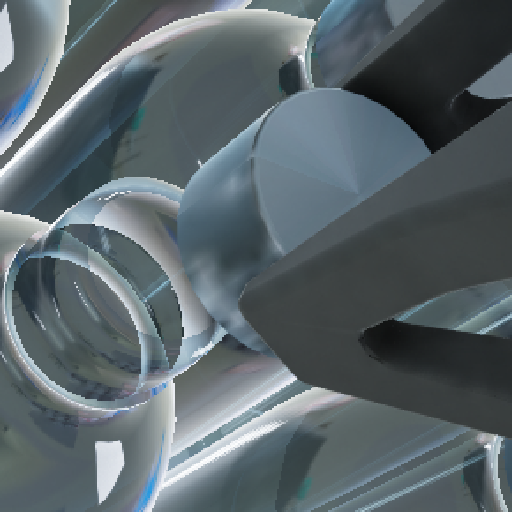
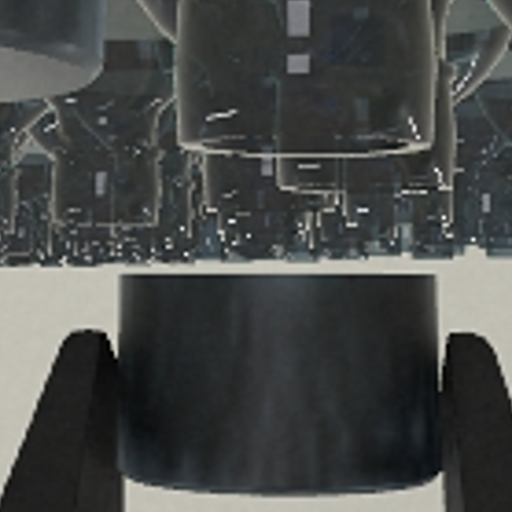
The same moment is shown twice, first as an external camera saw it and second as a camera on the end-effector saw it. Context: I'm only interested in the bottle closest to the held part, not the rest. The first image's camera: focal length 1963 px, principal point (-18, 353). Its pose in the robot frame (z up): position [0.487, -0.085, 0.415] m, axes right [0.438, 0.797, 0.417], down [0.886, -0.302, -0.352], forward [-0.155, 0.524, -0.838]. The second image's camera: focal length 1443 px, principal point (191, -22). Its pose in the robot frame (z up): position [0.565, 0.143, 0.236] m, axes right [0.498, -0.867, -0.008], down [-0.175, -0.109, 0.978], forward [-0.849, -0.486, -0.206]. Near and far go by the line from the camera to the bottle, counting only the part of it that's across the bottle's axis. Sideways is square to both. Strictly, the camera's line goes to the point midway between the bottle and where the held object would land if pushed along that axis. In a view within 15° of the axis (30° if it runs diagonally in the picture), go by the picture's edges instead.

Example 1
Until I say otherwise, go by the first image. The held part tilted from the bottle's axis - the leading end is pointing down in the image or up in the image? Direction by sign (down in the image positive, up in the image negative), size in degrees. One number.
0
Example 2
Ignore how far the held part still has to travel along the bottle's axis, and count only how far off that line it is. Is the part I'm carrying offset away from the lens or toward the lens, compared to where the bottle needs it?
It's offset away from the lens.
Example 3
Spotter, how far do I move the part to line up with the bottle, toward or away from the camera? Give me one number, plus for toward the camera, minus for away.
+6 mm
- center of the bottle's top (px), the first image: (158, 265)
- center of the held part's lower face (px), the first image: (277, 253)
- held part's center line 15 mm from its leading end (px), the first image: (349, 202)
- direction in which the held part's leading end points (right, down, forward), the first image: [-0.42, 0.35, 0.84]
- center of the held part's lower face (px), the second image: (276, 274)
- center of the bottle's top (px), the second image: (304, 146)
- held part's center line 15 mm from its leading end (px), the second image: (278, 450)
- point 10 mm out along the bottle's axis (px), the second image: (305, 250)
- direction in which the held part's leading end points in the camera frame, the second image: [0.00, -0.98, 0.21]
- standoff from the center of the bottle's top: 12 mm
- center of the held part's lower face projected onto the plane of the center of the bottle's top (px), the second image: (276, 136)
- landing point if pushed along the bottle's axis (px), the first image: (224, 292)
